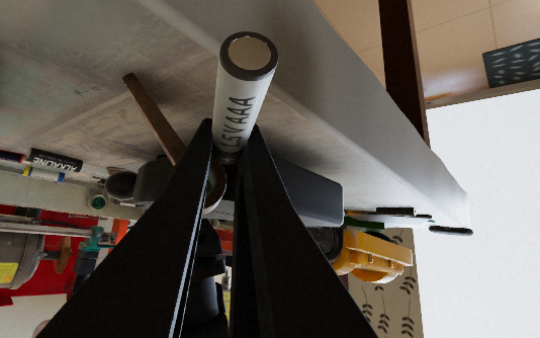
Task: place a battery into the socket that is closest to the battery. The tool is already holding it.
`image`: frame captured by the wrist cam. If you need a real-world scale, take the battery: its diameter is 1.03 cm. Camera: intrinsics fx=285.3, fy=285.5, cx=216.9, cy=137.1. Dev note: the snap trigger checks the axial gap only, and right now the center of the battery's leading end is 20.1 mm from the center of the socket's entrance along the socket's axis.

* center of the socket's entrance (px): (198, 180)
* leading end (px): (226, 150)
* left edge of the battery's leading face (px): (210, 150)
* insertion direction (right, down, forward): [-0.05, 0.32, 0.95]
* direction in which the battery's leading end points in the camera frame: [-0.06, 0.42, 0.90]
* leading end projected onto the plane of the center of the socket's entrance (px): (221, 165)
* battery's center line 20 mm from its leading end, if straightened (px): (232, 128)
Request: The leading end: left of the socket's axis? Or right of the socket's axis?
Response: right
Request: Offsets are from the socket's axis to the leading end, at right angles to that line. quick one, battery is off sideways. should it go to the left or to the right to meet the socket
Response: to the left
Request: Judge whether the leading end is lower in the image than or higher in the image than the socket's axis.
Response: higher
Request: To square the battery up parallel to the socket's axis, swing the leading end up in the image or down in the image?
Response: up
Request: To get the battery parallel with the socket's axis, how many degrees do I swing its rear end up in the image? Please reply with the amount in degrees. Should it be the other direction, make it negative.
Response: -7
